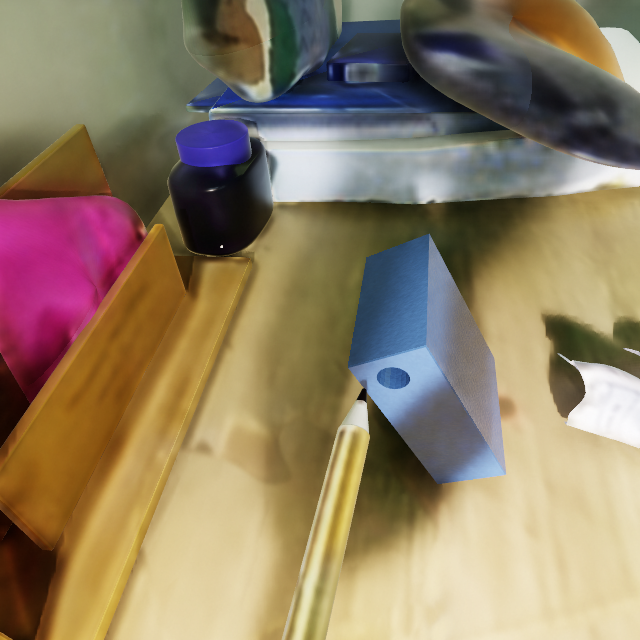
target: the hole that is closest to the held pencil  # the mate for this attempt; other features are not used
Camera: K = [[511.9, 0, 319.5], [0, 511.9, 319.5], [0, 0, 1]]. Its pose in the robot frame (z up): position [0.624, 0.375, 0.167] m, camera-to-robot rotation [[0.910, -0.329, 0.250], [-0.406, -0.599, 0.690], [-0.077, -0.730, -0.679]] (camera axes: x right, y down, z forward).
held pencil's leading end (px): (364, 388)
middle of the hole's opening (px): (393, 378)
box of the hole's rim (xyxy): [376, 367, 410, 389]
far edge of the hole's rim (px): (391, 388)
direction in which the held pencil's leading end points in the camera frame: [0.25, -0.73, 0.64]
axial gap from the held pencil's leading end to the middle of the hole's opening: 0.0050 m
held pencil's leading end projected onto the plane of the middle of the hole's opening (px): (366, 374)
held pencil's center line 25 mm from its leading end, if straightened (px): (353, 468)
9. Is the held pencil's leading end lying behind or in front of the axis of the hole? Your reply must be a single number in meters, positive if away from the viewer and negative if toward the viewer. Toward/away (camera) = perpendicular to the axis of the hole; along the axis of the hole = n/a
-0.0002
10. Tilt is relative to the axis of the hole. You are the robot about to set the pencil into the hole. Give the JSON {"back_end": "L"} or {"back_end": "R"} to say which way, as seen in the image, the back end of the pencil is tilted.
{"back_end": "L"}
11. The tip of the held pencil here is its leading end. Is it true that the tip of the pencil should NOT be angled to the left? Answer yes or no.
no
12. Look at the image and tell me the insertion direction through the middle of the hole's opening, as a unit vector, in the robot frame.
[0.56, 0.83, 0.00]
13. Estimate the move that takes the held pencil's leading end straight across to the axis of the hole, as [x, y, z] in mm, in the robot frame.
[6.3, -4.2, -0.7]
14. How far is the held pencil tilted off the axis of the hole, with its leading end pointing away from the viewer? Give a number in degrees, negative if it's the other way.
-5
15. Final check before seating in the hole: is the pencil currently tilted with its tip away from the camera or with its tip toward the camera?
It is tilted with its tip 5° toward the camera.
